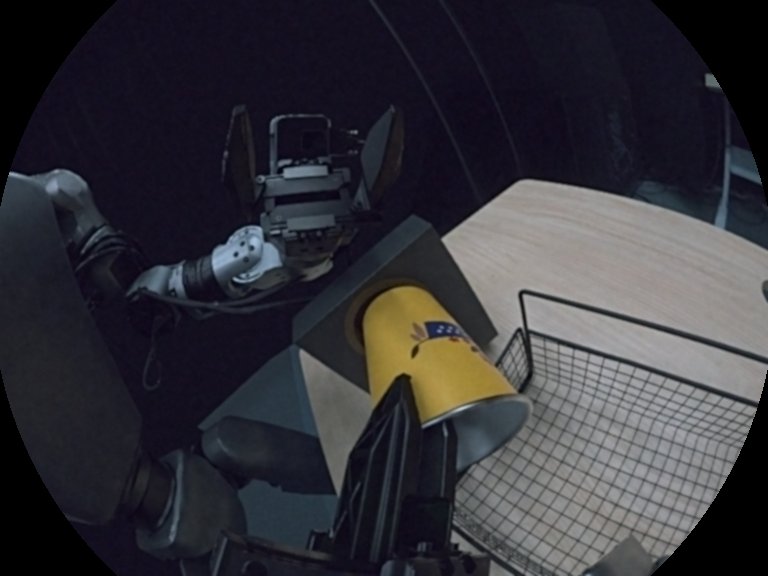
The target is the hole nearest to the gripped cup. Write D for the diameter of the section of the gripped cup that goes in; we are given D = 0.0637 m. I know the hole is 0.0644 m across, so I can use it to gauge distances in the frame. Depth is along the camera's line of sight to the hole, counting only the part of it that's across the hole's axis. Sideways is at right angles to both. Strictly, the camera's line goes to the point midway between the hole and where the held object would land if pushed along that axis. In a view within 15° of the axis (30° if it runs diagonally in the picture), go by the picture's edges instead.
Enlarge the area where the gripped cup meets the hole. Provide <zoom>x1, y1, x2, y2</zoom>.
<zoom>260, 180, 590, 510</zoom>
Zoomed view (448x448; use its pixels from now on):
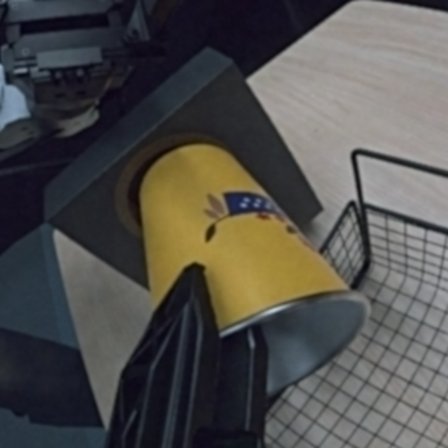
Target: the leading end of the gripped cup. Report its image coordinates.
(190, 187)
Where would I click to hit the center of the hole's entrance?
(180, 193)
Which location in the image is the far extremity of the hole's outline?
(200, 225)
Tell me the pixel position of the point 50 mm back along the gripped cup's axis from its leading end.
(219, 250)
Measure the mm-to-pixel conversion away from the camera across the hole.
1.3
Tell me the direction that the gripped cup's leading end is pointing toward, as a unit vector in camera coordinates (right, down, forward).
[-0.22, -0.51, 0.83]
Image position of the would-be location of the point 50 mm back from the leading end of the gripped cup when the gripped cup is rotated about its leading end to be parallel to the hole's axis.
(225, 244)
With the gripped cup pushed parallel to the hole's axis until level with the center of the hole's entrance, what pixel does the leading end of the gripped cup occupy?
(186, 180)
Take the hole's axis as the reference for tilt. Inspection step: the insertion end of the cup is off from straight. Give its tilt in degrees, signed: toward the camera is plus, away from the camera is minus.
2°
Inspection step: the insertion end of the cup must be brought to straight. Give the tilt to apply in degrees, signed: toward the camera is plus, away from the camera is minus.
-2°
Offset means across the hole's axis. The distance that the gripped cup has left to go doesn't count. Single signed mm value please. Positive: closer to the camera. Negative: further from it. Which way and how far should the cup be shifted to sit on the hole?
-5.5
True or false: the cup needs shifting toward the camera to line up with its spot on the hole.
False
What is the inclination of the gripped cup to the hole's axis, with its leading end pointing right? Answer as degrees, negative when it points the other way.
5
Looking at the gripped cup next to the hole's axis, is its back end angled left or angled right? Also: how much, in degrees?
Left, 5 degrees
